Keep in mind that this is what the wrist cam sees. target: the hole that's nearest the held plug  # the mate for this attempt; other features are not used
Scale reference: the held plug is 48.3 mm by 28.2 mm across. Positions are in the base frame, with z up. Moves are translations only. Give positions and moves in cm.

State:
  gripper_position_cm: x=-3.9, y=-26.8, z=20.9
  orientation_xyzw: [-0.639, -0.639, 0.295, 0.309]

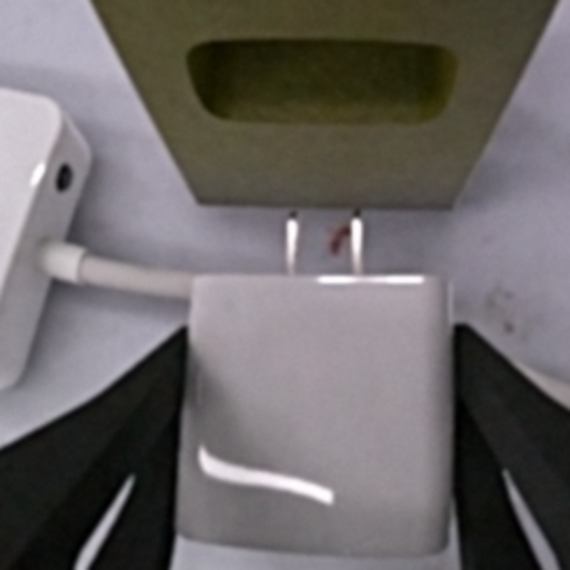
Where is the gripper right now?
x=-3.9, y=-26.8, z=20.9
